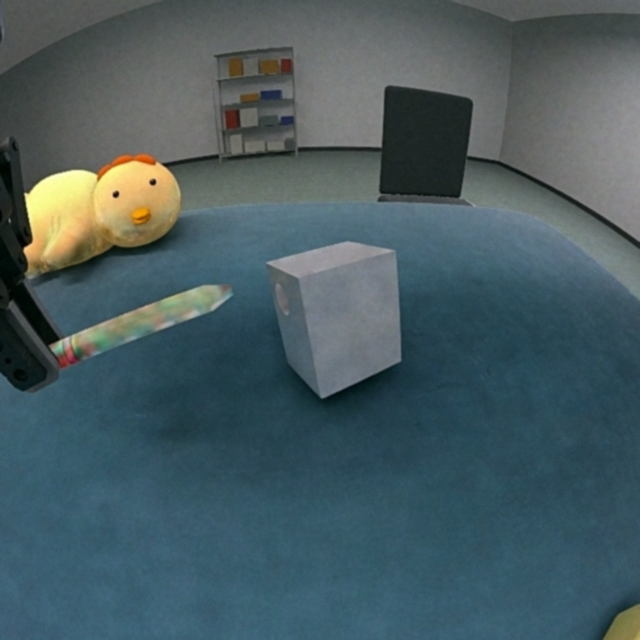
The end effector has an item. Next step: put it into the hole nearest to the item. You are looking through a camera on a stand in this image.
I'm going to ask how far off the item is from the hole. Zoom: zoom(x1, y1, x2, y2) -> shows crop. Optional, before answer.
zoom(150, 160, 370, 380)
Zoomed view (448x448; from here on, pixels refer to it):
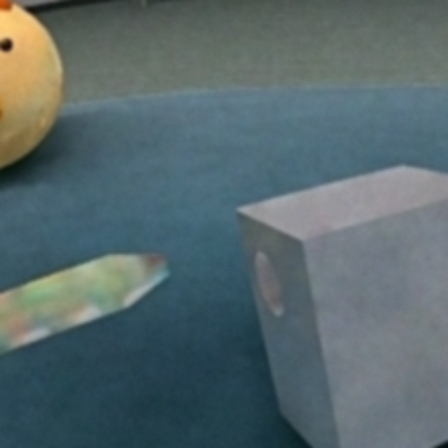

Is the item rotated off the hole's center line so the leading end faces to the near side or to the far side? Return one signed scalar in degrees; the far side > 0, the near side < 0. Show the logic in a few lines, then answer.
If it were straight, the item would be seen about 81° from end-on
It's seen about 82° from end-on
Its rear end leans 82 - 81 = 1° to the far side, so its leading end points to the near side
Answer: -1

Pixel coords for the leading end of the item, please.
(167, 264)

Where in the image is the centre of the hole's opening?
(268, 284)

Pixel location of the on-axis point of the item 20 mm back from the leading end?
(78, 295)

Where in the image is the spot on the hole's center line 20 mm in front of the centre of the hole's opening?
(185, 311)

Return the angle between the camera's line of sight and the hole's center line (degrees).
73 degrees

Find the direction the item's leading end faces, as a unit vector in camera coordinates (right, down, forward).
[0.87, -0.33, 0.36]

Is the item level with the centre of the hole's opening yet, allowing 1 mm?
no

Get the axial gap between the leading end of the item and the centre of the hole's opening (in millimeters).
21.1 mm

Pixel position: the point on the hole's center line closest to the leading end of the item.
(180, 313)

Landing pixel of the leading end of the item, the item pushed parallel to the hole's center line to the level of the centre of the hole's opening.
(257, 236)
